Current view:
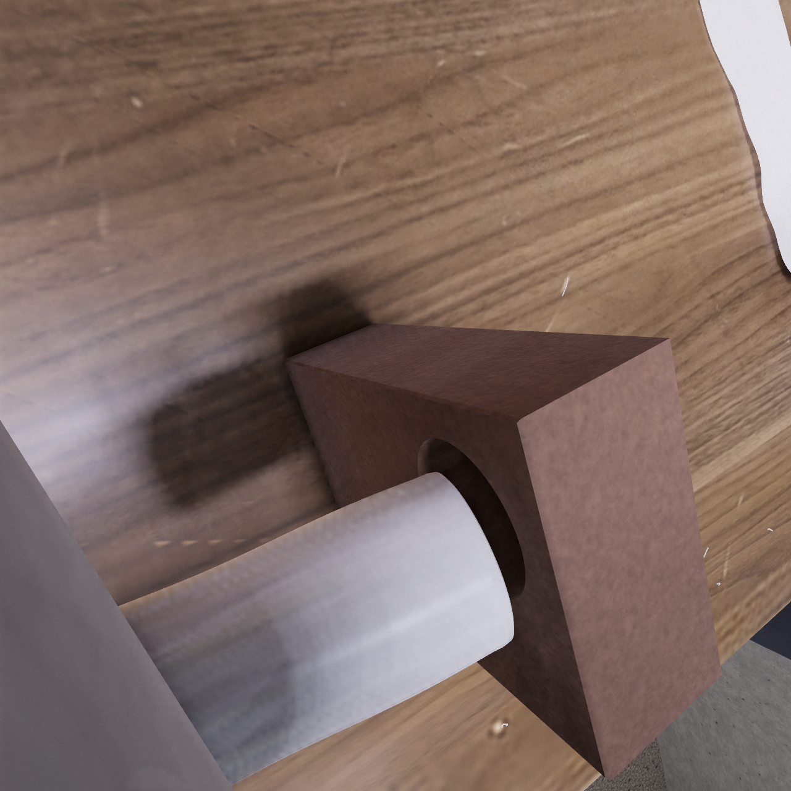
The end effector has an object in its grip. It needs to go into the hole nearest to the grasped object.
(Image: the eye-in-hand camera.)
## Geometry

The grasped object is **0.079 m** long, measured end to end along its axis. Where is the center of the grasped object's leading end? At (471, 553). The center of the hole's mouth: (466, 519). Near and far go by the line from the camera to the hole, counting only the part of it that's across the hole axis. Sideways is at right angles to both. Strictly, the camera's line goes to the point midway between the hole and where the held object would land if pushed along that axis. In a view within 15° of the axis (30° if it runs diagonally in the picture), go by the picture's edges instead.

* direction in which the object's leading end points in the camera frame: [0.91, -0.36, 0.21]
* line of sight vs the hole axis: 66°
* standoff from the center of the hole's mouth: 4 mm
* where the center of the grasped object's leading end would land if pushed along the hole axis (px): (489, 541)
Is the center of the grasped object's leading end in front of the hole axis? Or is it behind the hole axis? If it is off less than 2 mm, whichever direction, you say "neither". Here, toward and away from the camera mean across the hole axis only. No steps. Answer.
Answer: in front
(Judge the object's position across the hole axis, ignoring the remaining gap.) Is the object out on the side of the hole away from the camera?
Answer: No
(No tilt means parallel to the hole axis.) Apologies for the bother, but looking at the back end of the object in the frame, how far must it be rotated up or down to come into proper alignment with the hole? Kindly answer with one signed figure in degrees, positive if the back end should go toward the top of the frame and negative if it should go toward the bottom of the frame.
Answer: -6°
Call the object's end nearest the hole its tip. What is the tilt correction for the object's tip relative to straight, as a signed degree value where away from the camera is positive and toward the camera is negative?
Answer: +9°
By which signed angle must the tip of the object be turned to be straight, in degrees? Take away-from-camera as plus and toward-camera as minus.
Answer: +9°
